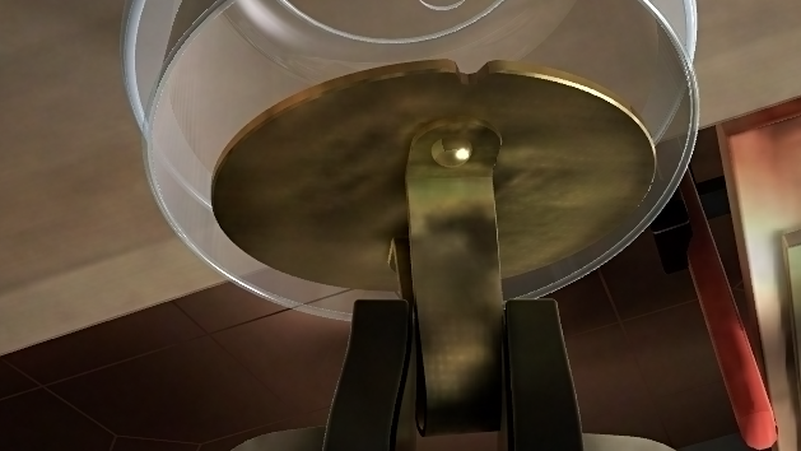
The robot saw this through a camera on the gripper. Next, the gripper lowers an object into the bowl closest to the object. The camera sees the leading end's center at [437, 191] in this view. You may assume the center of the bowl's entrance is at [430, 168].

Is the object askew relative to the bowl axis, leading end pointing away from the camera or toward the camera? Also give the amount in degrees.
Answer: Toward, 12°
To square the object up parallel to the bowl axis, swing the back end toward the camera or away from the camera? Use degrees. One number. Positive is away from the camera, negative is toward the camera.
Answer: -12
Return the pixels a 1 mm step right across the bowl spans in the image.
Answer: 6.3
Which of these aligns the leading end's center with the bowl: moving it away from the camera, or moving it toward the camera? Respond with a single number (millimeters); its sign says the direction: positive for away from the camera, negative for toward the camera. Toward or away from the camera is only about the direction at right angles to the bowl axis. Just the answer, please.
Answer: 13.6
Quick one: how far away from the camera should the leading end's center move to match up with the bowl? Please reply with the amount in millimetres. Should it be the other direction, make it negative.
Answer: 13.6
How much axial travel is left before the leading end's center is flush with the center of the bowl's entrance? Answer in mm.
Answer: 17.0 mm
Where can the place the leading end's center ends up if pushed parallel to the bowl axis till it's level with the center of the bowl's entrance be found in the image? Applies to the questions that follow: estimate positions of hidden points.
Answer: [425, 105]
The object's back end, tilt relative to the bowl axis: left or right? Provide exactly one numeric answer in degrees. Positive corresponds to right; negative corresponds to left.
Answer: -1
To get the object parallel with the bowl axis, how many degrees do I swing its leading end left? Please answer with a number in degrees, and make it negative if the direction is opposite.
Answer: 1
